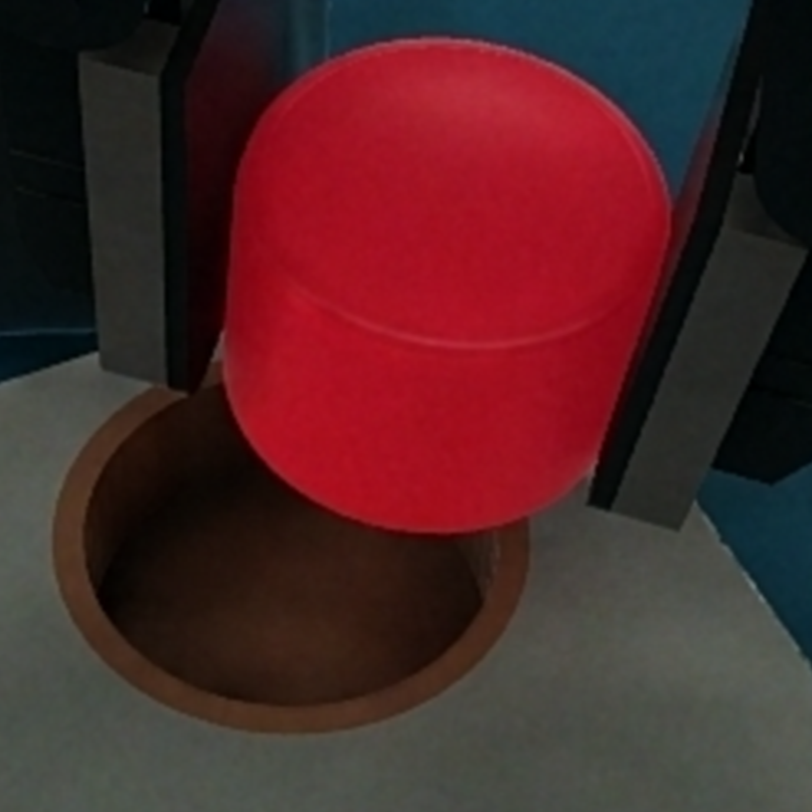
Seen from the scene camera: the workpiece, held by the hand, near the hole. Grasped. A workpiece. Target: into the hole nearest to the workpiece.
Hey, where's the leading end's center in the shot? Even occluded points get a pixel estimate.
[421, 366]
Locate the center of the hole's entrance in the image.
[290, 531]
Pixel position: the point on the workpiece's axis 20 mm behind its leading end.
[456, 187]
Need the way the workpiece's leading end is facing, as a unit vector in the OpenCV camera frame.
[-0.05, 0.54, 0.84]
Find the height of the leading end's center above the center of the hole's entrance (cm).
1.30 cm
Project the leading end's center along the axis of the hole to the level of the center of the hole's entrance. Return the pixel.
[412, 473]
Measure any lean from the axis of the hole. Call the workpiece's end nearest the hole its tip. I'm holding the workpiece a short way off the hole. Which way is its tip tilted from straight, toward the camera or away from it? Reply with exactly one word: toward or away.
away
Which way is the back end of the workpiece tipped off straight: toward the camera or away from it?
The back end is tipped toward the camera.
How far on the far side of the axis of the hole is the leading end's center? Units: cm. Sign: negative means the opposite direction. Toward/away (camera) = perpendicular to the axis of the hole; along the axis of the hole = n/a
+0.64
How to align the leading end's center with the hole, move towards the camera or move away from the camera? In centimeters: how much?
towards, 0.64 cm
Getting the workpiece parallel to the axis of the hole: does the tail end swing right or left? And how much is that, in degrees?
left, 4°
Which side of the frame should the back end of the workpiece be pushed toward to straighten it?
Left
